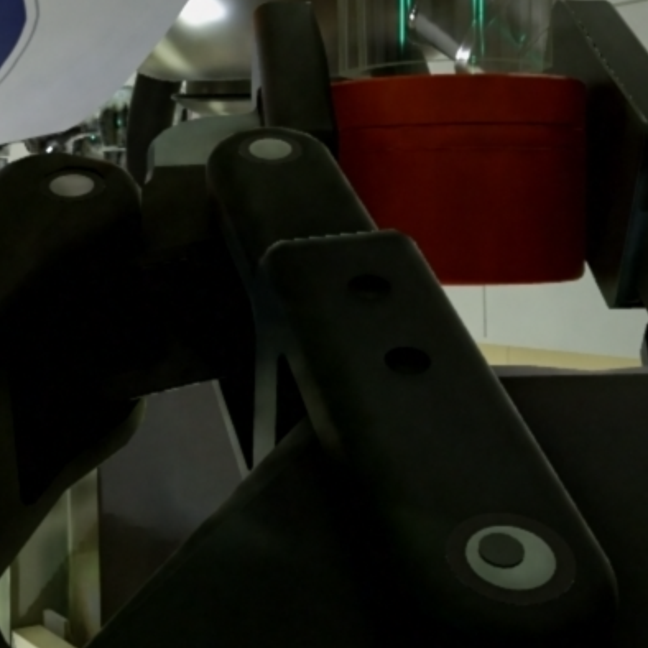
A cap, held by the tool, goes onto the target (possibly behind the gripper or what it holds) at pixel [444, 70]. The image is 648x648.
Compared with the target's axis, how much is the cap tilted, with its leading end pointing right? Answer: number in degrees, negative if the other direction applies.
0.4
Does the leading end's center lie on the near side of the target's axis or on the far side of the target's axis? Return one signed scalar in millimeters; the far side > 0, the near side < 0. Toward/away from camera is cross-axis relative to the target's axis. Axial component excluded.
-10.7
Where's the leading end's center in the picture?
x=443, y=87
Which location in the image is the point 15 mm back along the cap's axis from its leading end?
x=444, y=215
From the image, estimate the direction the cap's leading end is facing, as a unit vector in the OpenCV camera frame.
[-0.01, -1.00, -0.01]
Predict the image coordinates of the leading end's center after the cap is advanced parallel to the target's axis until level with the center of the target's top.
x=443, y=61
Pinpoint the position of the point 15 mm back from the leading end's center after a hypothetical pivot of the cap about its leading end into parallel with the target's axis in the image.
x=445, y=215
